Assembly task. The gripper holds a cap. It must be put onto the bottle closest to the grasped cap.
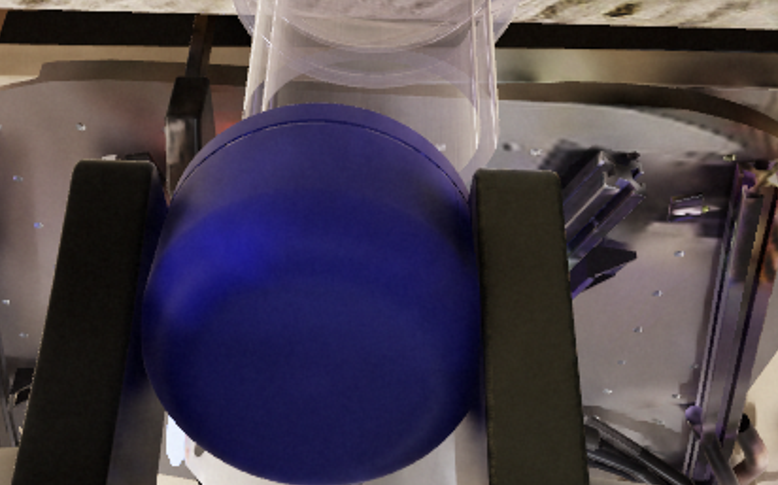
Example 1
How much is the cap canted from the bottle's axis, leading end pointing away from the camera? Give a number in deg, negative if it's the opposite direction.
26
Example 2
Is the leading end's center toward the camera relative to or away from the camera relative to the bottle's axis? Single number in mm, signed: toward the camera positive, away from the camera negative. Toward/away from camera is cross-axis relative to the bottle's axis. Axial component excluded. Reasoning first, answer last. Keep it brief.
Leading end at x=321, y=243, bottle at x=369, y=135
Gap along the axis ≈ 9.0 mm
Pushed straight on, it lands at x=326, y=170
Its miss has a component of 37.0 px away from the camera
Scale that way ≈ 6.06 px/mm
Offset = 37.0 / 6.06 = 6.1 mm
=> -6.1
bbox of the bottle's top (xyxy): [242, 45, 500, 208]
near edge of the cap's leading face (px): x=326, y=101
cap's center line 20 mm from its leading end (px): x=310, y=372
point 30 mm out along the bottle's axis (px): x=359, y=422
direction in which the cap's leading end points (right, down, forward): [0.08, -0.46, 0.88]
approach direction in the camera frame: [0.07, -0.80, 0.60]
